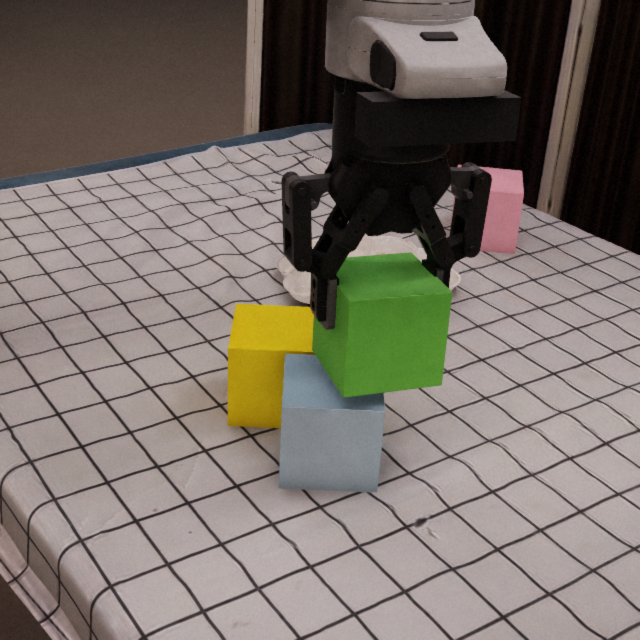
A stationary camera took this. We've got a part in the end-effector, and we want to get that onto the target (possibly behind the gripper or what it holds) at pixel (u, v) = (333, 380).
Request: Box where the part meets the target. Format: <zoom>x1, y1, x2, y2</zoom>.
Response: <zoom>270, 230, 580, 540</zoom>
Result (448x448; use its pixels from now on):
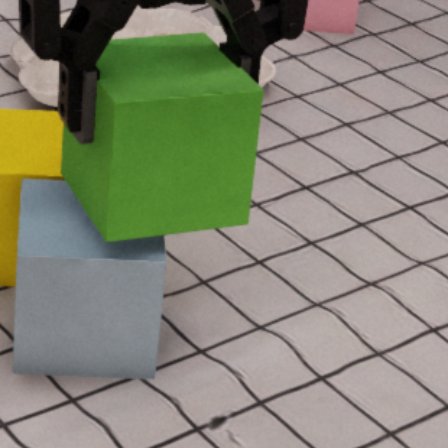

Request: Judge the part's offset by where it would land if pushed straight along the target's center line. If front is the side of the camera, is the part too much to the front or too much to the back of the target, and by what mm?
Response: Too much to the back, 7 mm.

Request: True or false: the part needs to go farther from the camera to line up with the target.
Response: False

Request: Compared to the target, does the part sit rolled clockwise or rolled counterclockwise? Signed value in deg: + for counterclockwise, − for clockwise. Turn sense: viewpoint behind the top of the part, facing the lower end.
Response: 18

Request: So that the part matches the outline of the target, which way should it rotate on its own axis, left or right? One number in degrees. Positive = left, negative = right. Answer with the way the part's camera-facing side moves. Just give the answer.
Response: 18

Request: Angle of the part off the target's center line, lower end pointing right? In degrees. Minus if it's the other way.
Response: 0

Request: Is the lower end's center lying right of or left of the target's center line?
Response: right

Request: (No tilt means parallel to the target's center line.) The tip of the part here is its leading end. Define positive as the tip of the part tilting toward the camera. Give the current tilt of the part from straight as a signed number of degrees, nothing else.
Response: 3

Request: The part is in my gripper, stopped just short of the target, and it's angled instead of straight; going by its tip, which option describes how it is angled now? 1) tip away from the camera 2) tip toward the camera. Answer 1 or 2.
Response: 2

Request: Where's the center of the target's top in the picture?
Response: x=91, y=217

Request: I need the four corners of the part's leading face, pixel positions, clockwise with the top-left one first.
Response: x=59, y=174, x=192, y=160, x=248, y=225, x=105, y=243

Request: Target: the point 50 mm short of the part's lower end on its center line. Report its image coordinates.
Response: x=159, y=105

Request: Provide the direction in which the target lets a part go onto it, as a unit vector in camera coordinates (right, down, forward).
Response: [-0.05, 0.87, 0.48]

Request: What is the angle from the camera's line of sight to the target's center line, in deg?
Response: 58°

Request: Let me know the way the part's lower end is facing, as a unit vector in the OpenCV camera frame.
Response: [-0.05, 0.90, 0.43]

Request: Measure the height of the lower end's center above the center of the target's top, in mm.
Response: 9 mm

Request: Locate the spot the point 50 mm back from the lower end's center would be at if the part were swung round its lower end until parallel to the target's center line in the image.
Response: x=159, y=108

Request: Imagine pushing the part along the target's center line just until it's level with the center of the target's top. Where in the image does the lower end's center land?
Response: x=150, y=214
